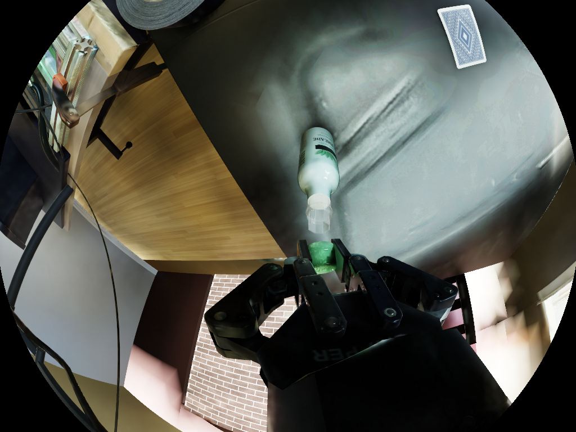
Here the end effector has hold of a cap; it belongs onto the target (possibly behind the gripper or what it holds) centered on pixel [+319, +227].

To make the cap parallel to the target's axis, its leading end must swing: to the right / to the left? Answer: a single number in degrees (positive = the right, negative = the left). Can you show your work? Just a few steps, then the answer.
Leading end at [319, 247]
10 mm back along its center line: [320, 258]
If it were straight, that would be at [319, 258]
The difference has a component of 1.6 px to the right
At about 1.24 px/mm, that's 1.6 / 1.24 = 1.3 mm
Its tail end leans asin(1.3 / 10) = 7° that way, so its leading end points to the left
Answer: 7
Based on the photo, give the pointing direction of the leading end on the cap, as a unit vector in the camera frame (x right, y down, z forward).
[-0.06, -0.85, 0.53]
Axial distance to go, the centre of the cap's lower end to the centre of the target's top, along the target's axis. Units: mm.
21.5 mm
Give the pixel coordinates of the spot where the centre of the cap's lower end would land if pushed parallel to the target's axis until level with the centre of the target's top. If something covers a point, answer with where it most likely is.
[319, 226]
